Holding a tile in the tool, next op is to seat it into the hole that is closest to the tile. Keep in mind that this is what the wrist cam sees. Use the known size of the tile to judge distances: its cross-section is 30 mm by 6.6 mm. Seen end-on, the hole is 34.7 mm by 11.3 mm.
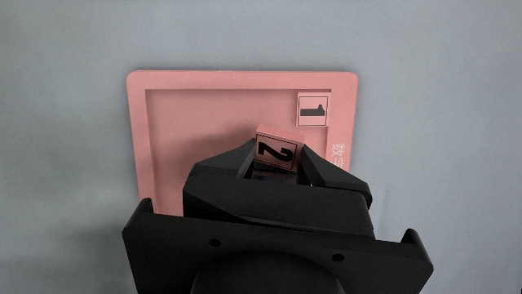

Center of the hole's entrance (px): (274, 166)
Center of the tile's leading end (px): (276, 163)
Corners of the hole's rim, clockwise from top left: (251, 157), (299, 163), (299, 175), (249, 170)
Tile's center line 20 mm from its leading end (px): (279, 143)
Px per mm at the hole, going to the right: 1.4
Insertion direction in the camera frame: [-0.07, 0.64, 0.76]
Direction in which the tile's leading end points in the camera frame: [-0.06, 0.65, 0.76]
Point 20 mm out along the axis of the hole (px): (278, 148)
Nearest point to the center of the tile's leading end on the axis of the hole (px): (275, 160)
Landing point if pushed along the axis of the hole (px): (275, 168)
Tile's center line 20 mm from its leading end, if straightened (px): (279, 143)

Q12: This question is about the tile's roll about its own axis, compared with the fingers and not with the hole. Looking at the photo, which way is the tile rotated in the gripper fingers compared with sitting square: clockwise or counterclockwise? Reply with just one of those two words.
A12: clockwise

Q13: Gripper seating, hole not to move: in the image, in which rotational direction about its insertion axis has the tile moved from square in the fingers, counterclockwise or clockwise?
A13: Clockwise

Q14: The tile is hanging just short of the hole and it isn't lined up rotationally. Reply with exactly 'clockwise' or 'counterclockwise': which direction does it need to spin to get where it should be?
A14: counterclockwise

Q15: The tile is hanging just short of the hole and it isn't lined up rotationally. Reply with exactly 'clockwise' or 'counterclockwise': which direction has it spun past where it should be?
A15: clockwise

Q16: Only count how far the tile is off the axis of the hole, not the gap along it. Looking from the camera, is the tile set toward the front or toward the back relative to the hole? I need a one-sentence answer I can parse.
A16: It is set toward the front.
